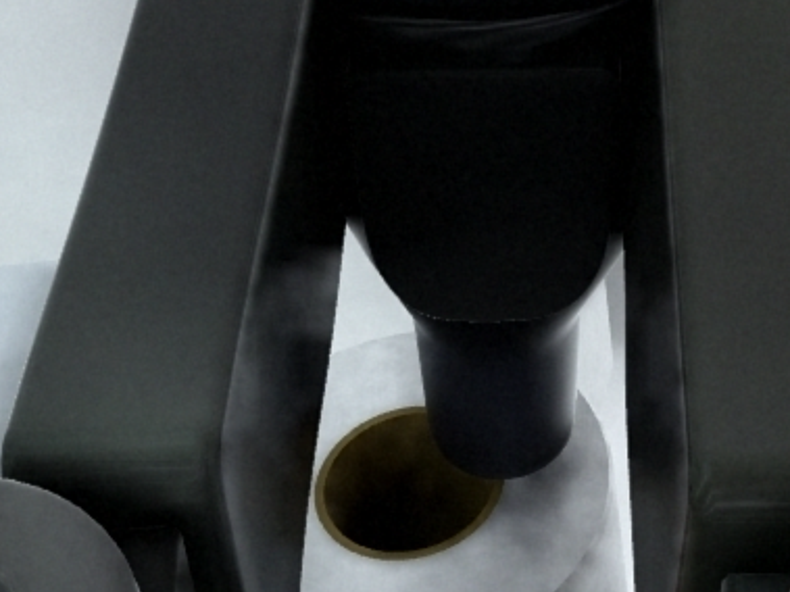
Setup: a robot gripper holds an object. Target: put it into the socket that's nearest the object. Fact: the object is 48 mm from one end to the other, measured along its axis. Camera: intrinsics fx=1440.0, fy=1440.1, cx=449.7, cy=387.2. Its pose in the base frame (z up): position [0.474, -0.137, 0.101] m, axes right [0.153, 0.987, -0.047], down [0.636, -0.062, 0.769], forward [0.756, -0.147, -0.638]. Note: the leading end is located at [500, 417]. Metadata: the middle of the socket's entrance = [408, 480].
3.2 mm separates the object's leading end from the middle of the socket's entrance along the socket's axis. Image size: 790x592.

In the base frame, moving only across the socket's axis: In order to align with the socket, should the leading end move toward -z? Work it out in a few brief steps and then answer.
Move to the right ≈ -7.7 mm, along [0.00, 0.97, -0.24]
Move away from the viewer ≈ -1.1 mm, along [0.00, -0.24, -0.97]
z: -7.7 × -0.24 + -1.1 × -0.97 = 2.9 mm
Answer: no

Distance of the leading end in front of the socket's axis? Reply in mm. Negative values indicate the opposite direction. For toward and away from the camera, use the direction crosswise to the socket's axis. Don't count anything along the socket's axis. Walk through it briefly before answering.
Leading end at [500, 417], socket at [408, 480]
Gap along the axis ≈ 3.2 mm
Pushed straight in, it lands at [506, 443]
Its miss has a component of 11.7 px away from the viewer
Scale that way ≈ 10.59 px/mm
Offset = 11.7 / 10.59 = 1.1 mm
Answer: -1.1

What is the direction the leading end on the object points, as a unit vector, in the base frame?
[0.98, -0.12, -0.17]

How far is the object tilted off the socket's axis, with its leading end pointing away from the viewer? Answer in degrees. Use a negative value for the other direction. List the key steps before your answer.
If it were straight, the object would be seen about 39° from end-on
It's seen about 29° from end-on
Its rear end leans 39 - 29 = 10° toward the viewer, so its leading end points away from the viewer
Answer: +10

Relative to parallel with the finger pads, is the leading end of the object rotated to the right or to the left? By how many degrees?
right, 1 degree

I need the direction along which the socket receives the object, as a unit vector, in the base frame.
[1.00, 0.00, 0.00]

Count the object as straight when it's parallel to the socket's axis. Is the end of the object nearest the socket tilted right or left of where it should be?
left

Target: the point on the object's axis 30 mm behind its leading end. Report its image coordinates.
[493, 153]

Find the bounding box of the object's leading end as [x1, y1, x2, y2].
[427, 355, 574, 482]

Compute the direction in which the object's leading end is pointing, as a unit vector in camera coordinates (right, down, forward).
[0.04, 0.50, 0.86]

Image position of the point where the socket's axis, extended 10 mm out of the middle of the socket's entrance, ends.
[383, 394]

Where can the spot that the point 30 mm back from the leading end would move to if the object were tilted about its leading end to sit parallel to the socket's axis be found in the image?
[434, 92]

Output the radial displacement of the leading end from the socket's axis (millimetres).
7.8 mm
